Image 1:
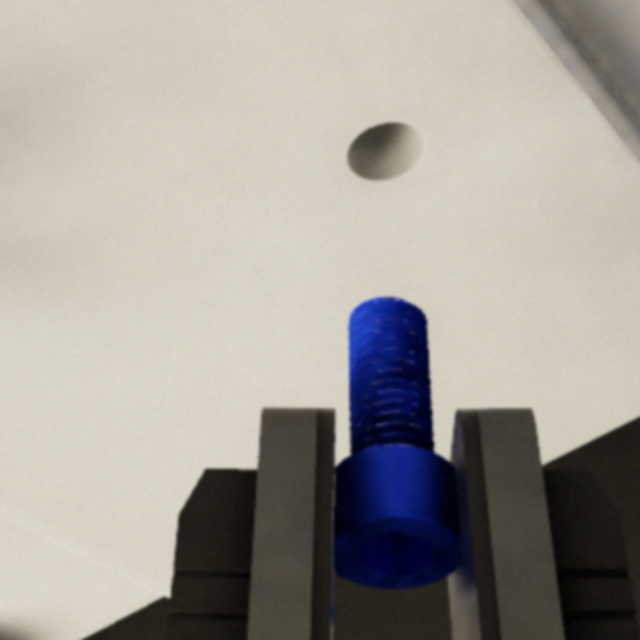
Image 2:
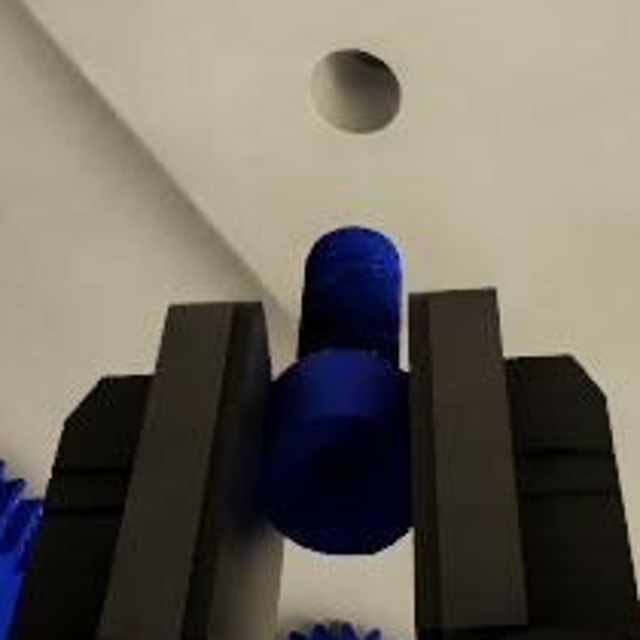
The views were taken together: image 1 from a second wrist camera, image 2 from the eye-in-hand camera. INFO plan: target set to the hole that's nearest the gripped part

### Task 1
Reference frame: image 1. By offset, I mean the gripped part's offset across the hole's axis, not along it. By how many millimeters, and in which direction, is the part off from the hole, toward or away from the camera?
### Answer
3 mm toward the camera
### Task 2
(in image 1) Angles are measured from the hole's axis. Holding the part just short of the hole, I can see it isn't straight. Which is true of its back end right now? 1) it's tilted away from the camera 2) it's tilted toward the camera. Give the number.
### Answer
2
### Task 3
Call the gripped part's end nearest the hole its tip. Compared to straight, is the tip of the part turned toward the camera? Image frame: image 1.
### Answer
No
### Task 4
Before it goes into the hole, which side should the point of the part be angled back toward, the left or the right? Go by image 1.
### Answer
It should be angled back toward the left.
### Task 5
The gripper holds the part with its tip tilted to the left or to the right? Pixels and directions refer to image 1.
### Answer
The tip is tilted to the right.
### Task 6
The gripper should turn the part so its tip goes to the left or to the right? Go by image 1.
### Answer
So the tip goes to the left.
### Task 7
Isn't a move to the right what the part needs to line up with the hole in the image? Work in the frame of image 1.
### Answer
Yes
